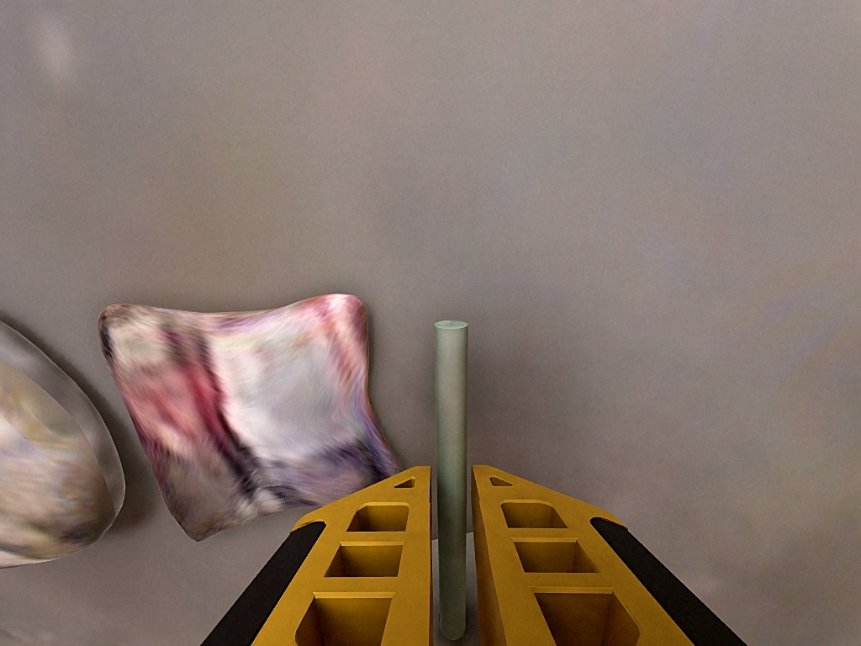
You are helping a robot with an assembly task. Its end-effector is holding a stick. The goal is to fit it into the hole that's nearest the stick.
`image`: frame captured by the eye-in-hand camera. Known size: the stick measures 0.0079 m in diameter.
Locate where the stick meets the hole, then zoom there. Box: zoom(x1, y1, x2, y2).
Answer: zoom(390, 516, 520, 646)
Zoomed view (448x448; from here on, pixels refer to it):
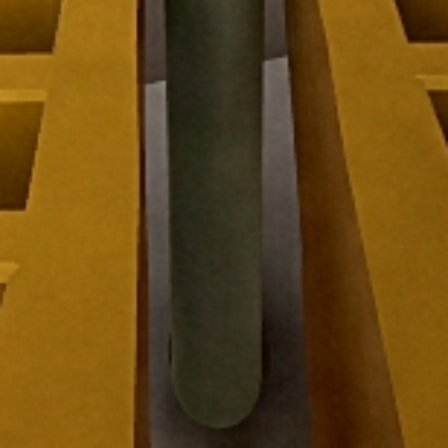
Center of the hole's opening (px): [219, 349]
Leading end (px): [216, 374]
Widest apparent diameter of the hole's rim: 124 px
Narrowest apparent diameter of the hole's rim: 102 px
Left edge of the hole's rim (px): [167, 347]
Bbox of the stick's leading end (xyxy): [171, 324, 261, 428]
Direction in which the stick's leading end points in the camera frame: [0.02, 0.97, 0.25]
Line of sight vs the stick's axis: 32 deg
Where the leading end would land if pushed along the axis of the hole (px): [216, 397]
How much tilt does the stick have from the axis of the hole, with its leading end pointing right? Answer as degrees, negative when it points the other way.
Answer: -1
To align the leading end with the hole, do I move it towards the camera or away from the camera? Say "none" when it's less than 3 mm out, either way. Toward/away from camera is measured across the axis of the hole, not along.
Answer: Away
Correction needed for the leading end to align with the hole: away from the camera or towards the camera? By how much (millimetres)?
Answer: 4 mm away
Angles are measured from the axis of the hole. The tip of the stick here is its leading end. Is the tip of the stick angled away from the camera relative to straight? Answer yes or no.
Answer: no
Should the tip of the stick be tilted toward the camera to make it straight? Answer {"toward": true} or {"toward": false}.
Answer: {"toward": false}
